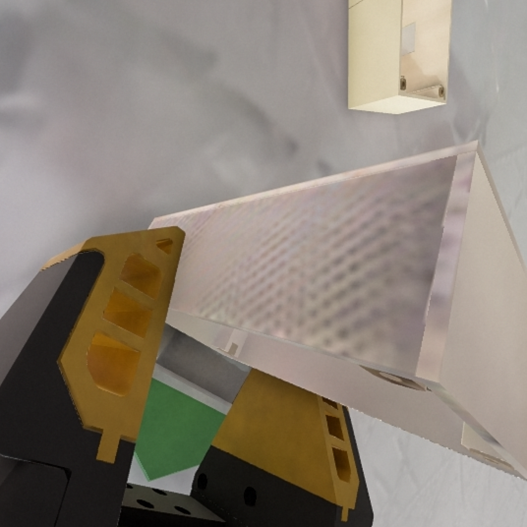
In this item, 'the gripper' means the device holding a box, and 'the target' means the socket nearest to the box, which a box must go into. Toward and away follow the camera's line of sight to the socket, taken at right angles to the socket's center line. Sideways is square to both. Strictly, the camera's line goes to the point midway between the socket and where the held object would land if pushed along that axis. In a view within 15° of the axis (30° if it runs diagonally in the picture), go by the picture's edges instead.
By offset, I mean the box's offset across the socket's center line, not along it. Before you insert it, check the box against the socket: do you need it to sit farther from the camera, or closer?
Farther
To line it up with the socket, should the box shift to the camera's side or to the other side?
the other side
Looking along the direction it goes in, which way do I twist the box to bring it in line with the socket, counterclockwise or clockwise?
Twist it 3° clockwise.
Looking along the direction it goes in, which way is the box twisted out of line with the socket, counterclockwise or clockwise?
It's twisted 3° counterclockwise out of line.
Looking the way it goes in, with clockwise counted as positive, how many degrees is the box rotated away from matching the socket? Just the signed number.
-3
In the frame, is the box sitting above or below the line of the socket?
Above
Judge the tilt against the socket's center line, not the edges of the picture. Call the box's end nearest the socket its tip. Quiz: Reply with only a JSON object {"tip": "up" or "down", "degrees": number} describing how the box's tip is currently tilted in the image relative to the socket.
{"tip": "down", "degrees": 6}
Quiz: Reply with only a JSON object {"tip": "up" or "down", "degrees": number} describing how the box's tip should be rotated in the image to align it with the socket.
{"tip": "up", "degrees": 6}
